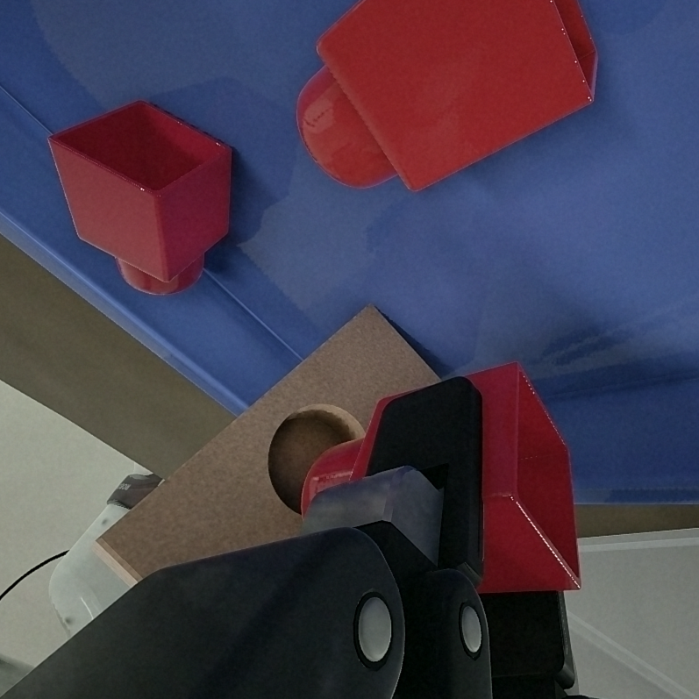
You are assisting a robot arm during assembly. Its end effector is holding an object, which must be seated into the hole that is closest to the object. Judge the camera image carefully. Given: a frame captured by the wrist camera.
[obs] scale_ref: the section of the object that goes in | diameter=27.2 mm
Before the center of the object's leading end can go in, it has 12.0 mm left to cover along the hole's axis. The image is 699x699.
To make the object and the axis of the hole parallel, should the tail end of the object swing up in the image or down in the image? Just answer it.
up
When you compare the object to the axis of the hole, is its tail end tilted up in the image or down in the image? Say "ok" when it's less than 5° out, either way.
down
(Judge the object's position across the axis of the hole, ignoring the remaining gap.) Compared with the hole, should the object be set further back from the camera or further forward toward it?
Further back
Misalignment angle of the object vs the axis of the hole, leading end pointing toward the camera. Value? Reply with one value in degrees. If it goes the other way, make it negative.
22
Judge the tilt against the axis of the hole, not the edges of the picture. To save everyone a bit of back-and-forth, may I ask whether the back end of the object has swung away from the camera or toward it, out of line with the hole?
Away
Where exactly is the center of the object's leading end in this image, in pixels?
(331, 501)
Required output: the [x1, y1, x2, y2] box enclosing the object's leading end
[296, 453, 361, 555]
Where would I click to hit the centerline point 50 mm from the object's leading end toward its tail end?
(515, 472)
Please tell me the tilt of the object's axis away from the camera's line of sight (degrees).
47°
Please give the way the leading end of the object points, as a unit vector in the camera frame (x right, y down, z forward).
[-0.85, 0.32, 0.41]
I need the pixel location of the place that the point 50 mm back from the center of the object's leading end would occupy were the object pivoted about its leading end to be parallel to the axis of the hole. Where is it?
(451, 462)
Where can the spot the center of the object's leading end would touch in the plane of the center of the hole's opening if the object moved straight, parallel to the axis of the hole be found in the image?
(313, 507)
